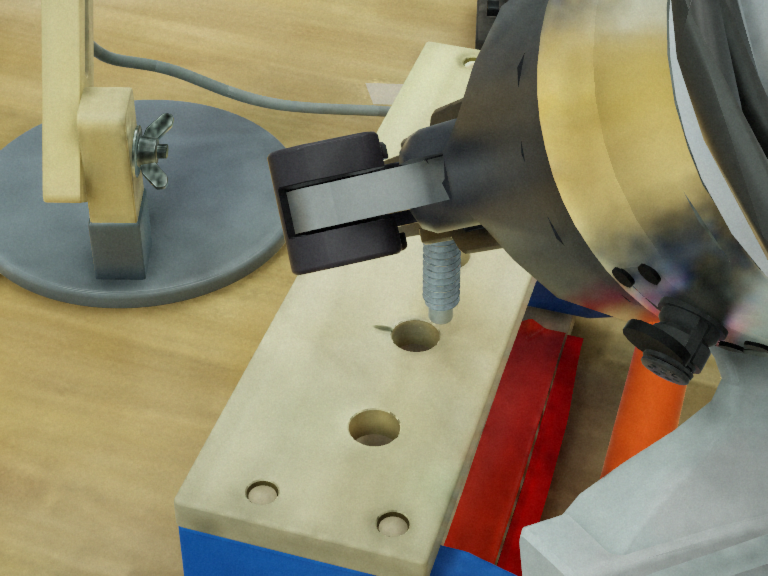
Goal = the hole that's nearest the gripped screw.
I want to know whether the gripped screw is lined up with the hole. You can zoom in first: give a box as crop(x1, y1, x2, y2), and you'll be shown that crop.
crop(340, 190, 530, 380)
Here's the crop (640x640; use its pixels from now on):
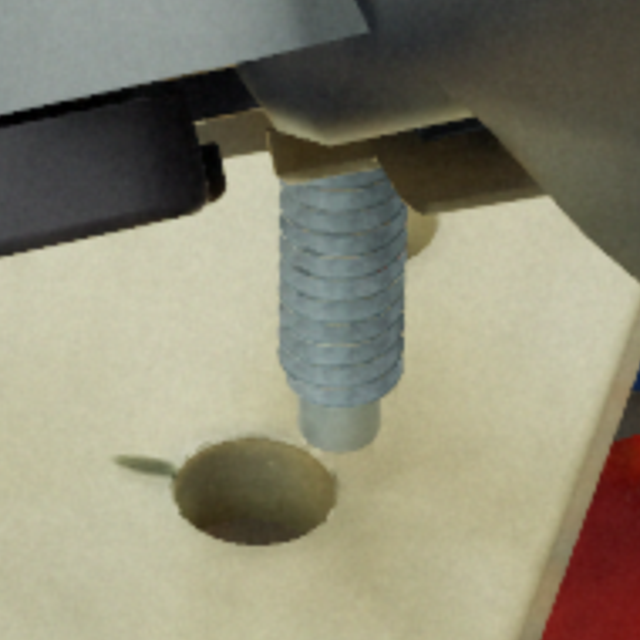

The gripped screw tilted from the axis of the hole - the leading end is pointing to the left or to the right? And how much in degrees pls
Right, 1.2 deg

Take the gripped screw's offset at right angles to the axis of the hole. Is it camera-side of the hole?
No.

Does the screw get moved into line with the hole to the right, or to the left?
left

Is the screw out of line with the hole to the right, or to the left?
right

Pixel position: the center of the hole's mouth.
[254, 489]

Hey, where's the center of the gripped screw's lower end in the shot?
[339, 429]

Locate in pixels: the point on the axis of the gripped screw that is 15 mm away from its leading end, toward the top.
[341, 298]

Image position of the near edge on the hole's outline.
[251, 544]

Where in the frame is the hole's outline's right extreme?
[336, 492]

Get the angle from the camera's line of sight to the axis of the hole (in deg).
48.2 deg

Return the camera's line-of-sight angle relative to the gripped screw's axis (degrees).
49.1 deg

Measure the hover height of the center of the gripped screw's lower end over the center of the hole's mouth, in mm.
6 mm

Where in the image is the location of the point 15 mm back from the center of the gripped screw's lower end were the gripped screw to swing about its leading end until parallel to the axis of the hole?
[345, 298]

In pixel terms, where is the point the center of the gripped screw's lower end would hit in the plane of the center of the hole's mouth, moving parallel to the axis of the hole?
[336, 481]

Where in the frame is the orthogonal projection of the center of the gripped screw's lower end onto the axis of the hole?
[256, 437]
